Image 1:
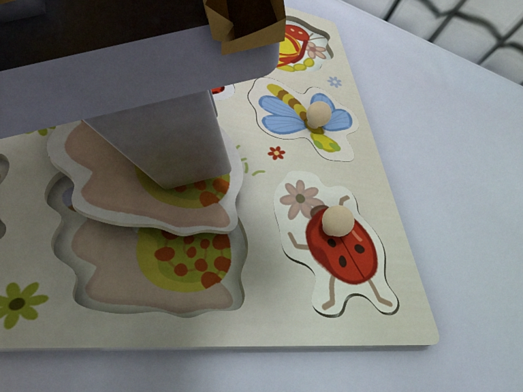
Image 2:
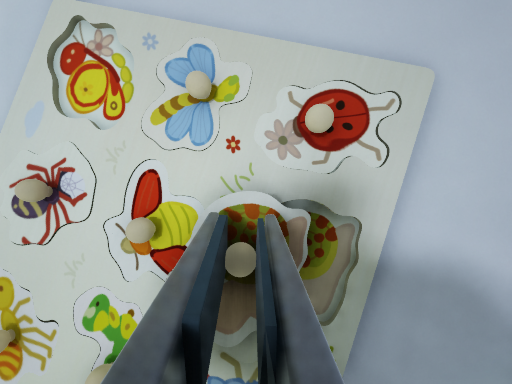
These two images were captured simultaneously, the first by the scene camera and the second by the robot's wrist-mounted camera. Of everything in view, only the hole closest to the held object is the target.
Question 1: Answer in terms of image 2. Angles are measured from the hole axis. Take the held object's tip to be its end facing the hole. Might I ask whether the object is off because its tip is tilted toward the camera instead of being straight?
No
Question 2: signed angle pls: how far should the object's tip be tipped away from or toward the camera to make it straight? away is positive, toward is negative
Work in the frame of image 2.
-7°
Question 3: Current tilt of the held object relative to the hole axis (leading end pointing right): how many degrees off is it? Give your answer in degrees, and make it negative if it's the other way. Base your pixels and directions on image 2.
-9
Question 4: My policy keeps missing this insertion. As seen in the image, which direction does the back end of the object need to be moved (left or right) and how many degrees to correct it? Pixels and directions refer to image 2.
Left, 9 degrees
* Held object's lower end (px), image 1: (145, 157)
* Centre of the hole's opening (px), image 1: (148, 235)
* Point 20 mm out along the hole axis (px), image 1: (148, 205)
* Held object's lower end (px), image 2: (236, 270)
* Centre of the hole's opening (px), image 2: (291, 271)
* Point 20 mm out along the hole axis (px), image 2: (293, 288)
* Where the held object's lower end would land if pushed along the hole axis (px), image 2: (242, 262)
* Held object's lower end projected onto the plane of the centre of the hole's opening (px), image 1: (145, 178)
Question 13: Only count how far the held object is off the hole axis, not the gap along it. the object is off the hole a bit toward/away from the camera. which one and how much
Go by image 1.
away, 23.2 mm
